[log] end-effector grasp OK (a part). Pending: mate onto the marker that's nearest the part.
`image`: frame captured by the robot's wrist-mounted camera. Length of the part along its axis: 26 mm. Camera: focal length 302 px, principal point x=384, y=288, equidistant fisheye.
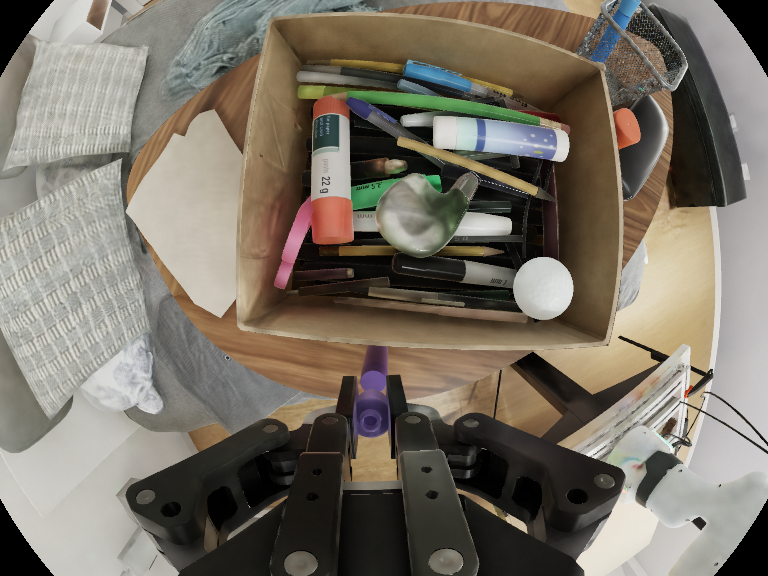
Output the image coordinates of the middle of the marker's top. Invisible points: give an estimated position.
x=373, y=382
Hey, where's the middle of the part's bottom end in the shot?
x=372, y=404
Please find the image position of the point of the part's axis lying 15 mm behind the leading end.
x=371, y=413
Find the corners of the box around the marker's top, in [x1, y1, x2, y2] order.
[360, 370, 386, 394]
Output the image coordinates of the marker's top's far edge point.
x=372, y=394
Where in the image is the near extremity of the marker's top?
x=374, y=370
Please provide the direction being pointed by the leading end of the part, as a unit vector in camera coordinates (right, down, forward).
[-0.02, 0.09, 1.00]
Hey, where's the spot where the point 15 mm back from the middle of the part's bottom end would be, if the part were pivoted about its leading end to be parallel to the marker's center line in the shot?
x=371, y=419
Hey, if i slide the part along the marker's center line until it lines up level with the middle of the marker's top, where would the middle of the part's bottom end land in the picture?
x=373, y=378
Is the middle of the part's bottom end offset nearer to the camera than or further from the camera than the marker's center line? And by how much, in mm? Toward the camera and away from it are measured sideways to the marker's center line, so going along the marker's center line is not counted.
Nearer, 2.4 mm
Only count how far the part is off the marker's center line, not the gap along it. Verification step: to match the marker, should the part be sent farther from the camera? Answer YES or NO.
YES
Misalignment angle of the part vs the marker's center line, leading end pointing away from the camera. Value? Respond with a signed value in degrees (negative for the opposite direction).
11.4
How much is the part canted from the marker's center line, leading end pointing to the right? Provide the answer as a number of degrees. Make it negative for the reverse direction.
-0.1
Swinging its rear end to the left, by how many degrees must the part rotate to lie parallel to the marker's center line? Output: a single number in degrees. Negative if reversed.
0.1
